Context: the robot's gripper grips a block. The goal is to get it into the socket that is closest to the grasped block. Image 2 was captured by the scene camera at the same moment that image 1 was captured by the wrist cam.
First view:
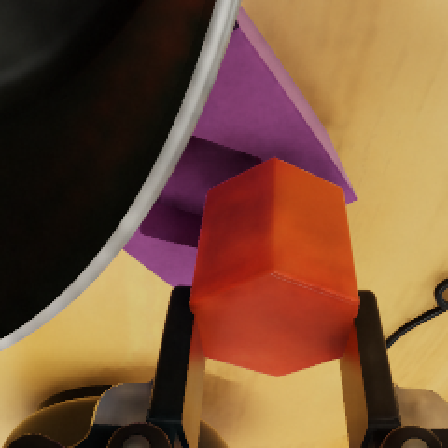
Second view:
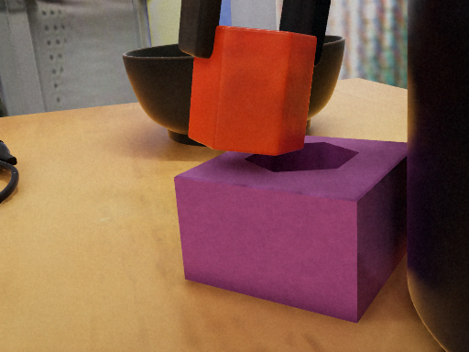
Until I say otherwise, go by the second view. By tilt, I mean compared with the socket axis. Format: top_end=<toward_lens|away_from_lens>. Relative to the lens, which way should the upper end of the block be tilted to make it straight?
top_end=toward_lens
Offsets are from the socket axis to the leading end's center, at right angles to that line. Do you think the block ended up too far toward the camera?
Yes
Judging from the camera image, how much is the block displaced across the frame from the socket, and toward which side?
20 mm toward the left
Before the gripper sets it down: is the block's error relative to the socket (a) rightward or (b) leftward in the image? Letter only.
b
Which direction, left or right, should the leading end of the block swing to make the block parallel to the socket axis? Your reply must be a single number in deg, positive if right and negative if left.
9
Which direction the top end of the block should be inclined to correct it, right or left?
It should be inclined to the left.
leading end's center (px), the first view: (275, 216)
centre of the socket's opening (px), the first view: (198, 198)
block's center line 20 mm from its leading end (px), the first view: (275, 269)
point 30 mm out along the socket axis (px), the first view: (205, 276)
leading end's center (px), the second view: (245, 143)
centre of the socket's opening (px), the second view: (301, 155)
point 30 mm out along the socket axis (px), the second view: (298, 75)
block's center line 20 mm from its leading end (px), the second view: (251, 88)
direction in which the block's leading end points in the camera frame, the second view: [-0.09, 0.97, 0.23]
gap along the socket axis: 8 mm
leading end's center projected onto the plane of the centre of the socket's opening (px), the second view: (246, 164)
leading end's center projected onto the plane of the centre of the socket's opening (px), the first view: (271, 199)
